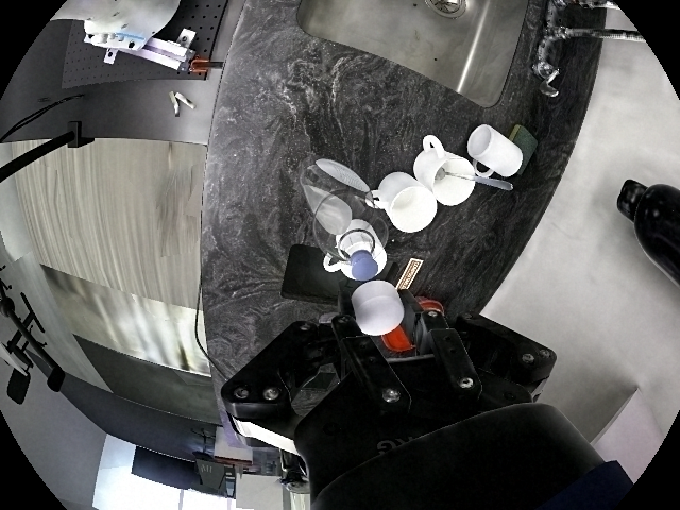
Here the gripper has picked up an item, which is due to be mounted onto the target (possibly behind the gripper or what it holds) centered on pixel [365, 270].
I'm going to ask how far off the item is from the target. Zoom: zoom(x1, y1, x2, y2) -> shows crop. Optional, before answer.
zoom(320, 240, 430, 350)
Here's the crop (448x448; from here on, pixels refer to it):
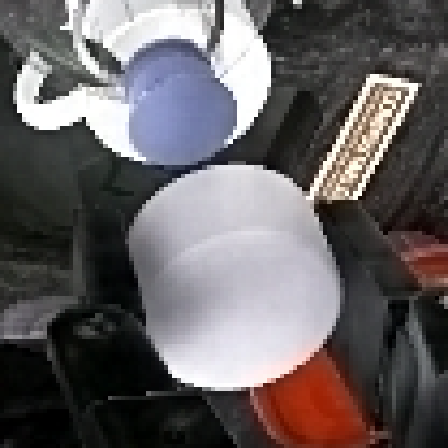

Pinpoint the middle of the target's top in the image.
[184, 123]

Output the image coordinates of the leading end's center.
[222, 246]

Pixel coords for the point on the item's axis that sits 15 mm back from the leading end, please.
[240, 307]

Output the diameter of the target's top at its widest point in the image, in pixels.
114 px

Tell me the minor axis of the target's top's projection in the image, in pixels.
89 px

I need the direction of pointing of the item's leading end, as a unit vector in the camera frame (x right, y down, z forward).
[-0.08, -0.46, 0.89]

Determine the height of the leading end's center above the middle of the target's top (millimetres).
28.0 mm

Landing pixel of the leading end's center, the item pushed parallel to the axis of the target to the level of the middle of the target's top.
[188, 140]

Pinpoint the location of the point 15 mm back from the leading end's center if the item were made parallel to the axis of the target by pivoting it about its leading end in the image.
[243, 315]

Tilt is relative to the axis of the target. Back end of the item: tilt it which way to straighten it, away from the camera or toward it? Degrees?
Away from the camera, 7.1°

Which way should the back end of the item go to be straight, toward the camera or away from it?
Away from the camera, by 7.1°.

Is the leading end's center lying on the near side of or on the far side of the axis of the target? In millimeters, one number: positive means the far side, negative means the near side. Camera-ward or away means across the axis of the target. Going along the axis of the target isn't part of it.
4.0

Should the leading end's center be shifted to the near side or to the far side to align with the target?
near side
